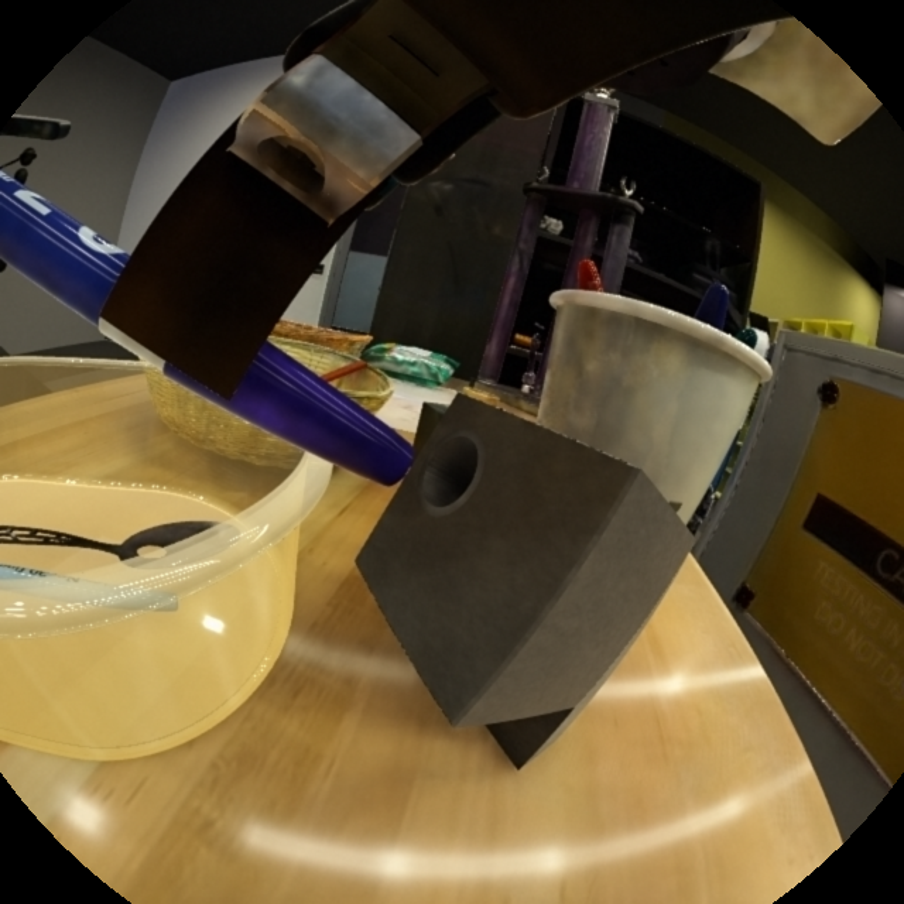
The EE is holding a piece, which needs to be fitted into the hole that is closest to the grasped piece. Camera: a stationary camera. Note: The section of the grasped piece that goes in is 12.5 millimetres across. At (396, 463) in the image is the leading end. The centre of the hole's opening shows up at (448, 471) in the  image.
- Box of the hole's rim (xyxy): [422, 436, 478, 507]
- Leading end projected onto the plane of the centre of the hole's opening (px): (439, 486)
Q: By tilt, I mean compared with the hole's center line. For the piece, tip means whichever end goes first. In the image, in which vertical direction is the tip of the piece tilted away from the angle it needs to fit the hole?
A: Down
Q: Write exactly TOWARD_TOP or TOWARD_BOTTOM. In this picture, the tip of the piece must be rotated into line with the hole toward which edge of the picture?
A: TOWARD_TOP
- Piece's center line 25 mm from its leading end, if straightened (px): (278, 400)
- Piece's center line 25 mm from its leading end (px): (281, 396)
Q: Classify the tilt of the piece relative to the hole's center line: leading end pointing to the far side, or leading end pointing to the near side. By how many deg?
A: Far side, 2°
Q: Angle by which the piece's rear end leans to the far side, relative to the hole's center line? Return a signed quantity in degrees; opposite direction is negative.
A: -2
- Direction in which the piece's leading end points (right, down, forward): [0.66, 0.44, 0.61]
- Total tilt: 3°
